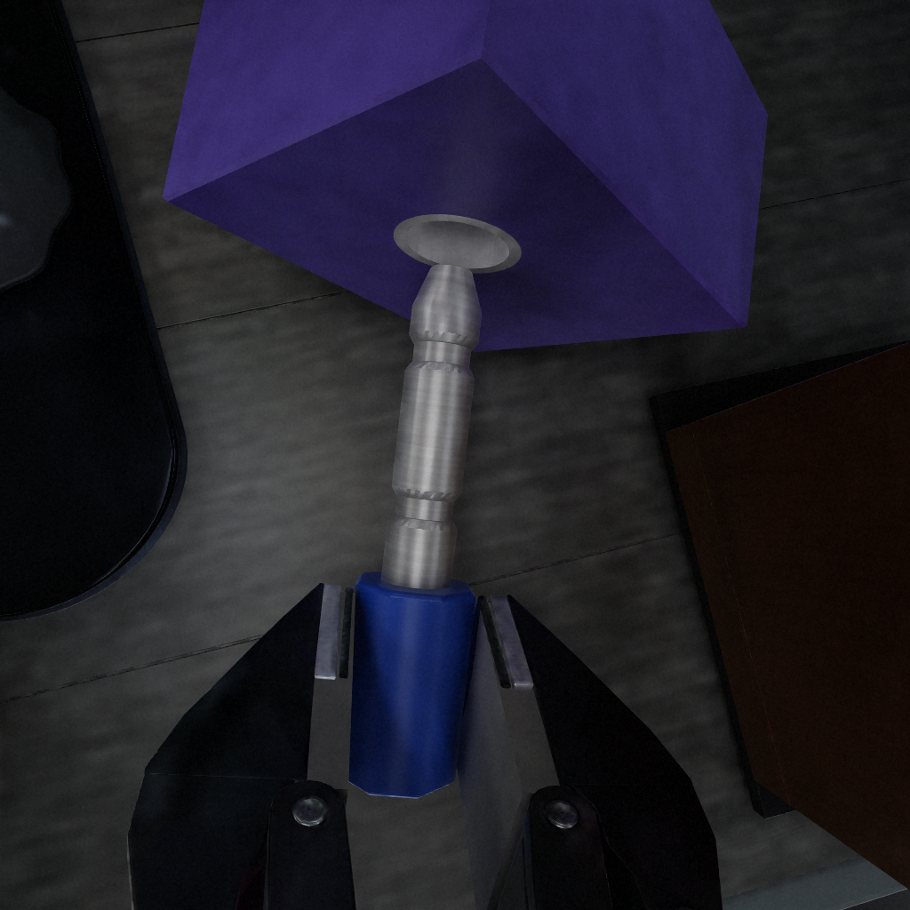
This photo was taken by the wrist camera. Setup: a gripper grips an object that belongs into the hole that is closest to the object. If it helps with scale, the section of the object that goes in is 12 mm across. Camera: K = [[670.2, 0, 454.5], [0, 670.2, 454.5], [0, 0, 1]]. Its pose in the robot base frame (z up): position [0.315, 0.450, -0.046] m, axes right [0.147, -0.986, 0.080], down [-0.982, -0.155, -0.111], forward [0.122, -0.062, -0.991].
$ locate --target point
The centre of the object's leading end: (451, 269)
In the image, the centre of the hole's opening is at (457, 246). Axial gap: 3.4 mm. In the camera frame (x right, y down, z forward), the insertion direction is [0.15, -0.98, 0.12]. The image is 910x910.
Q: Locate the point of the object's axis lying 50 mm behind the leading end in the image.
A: (418, 559)

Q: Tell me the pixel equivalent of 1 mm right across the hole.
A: 5.9

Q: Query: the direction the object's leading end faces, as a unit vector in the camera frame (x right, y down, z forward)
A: [0.11, -0.99, 0.01]

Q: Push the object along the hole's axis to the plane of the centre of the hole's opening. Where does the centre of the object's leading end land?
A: (454, 250)

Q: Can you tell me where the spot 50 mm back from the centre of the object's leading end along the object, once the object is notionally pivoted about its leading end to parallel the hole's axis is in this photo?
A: (406, 561)

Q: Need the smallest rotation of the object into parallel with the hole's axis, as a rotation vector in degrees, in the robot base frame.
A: [0, 6, -2]

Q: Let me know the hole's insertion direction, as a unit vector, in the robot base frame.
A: [1.00, 0.00, 0.00]

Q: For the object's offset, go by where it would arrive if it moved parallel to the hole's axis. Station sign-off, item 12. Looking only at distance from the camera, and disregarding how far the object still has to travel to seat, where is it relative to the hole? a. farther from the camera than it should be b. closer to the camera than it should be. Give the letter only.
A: a

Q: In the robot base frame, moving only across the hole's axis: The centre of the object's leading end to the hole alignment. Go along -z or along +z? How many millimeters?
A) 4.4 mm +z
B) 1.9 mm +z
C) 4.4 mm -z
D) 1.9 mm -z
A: B

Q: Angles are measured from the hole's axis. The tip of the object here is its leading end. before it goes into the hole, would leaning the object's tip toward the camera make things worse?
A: yes

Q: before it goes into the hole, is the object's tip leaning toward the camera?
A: yes

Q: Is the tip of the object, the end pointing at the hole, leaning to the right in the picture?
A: No

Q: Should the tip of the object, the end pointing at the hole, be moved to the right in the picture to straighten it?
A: Yes

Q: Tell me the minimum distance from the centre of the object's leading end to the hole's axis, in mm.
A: 1.9 mm
